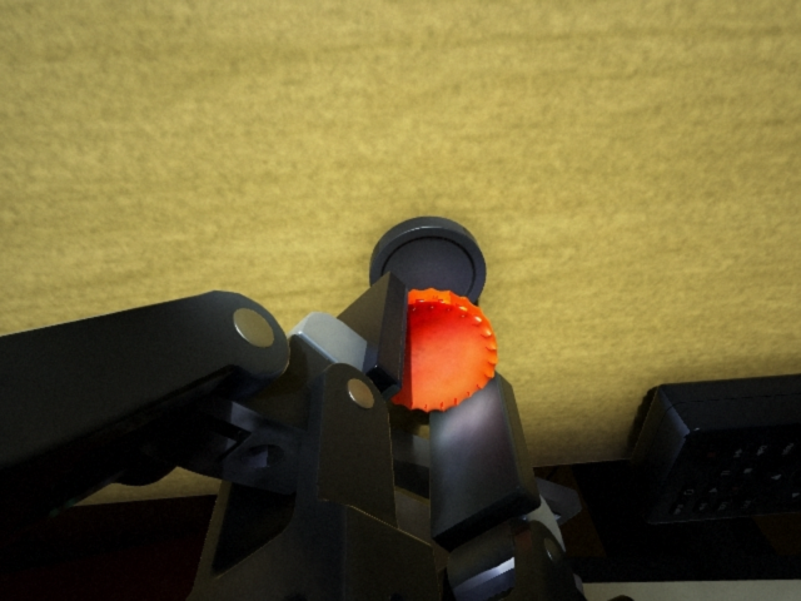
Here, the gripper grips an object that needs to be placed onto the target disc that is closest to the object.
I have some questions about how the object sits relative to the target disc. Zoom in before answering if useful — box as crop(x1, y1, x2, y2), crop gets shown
crop(300, 140, 620, 460)
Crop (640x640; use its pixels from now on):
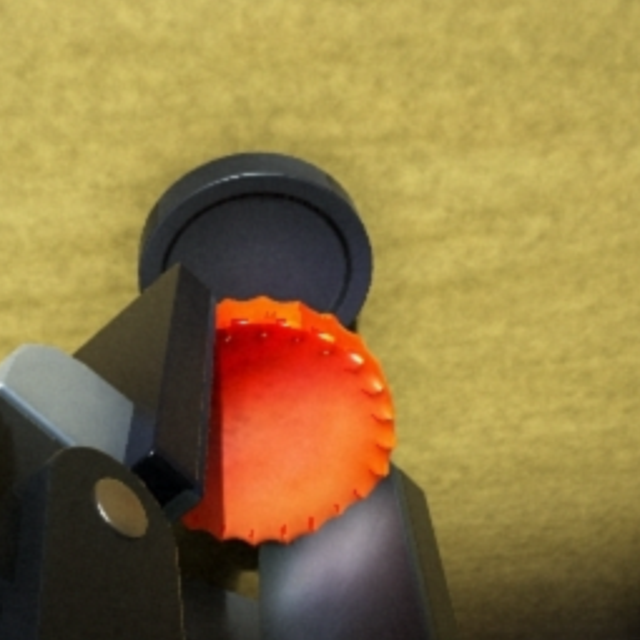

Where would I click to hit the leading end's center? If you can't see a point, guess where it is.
(258, 411)

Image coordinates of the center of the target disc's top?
(256, 280)

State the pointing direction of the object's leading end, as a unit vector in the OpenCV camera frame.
[0.06, -0.47, 0.88]

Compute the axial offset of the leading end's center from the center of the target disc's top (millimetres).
19.8 mm

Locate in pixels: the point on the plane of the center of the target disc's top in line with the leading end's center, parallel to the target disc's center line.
(242, 319)

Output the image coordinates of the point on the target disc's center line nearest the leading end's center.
(274, 369)

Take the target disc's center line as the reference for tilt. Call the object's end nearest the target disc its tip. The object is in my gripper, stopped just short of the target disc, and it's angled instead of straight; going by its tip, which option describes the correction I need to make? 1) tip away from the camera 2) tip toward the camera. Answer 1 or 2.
2

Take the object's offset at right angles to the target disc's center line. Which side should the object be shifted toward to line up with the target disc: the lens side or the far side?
the lens side

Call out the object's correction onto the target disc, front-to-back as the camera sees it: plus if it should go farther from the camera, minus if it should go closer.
-6.0 mm
